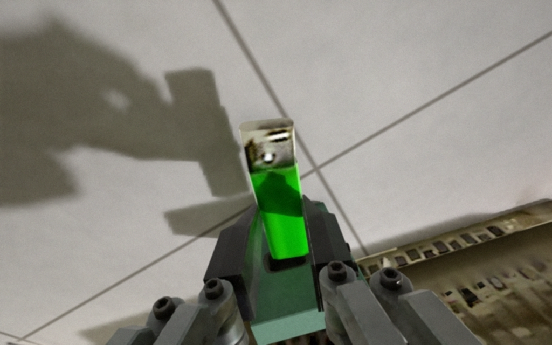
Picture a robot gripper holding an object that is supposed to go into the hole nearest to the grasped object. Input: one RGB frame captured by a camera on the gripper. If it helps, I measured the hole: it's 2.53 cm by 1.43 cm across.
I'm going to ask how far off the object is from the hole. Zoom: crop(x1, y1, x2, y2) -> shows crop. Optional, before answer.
crop(190, 90, 400, 300)
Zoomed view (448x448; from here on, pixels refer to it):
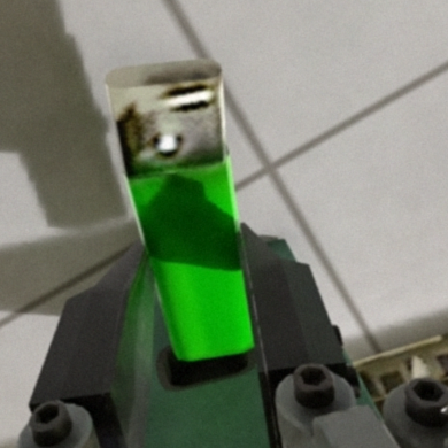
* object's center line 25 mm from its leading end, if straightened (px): (202, 274)
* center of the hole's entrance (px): (205, 359)
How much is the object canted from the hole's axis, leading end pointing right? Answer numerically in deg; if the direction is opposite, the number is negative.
1
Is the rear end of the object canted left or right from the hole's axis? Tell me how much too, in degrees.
left, 1°
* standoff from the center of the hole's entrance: 12.1 mm
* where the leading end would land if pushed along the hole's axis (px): (218, 366)
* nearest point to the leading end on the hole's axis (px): (200, 332)
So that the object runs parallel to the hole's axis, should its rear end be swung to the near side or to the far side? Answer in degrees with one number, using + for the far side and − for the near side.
0
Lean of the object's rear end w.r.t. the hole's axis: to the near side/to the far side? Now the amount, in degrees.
0°
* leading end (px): (213, 339)
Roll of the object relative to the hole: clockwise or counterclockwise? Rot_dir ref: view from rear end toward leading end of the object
clockwise
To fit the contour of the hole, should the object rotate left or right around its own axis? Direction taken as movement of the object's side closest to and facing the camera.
right
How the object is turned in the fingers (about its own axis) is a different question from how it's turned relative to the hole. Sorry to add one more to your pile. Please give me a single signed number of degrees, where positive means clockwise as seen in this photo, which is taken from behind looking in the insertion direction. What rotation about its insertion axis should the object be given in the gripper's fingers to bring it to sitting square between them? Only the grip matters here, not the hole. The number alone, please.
3
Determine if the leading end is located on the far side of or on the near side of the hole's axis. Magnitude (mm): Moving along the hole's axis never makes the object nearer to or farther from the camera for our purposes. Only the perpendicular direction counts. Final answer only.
near side, 3.2 mm
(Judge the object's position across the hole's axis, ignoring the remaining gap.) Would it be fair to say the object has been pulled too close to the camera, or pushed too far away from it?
pulled
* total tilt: 1°
